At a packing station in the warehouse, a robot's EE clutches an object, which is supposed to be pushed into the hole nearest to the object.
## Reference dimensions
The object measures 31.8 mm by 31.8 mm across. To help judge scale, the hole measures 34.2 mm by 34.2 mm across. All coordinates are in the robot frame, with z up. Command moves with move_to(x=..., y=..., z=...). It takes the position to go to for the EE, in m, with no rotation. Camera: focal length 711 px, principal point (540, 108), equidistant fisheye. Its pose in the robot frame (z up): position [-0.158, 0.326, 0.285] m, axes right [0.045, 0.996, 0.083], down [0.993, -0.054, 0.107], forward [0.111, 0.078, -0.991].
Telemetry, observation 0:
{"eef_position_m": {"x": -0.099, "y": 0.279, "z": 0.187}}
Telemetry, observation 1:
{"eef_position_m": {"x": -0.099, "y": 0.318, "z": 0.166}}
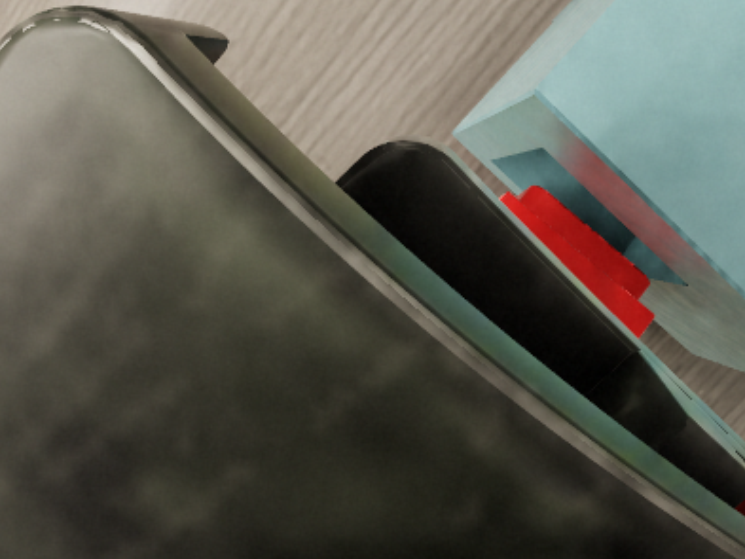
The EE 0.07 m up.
move_to(x=-0.099, y=0.318, z=0.236)
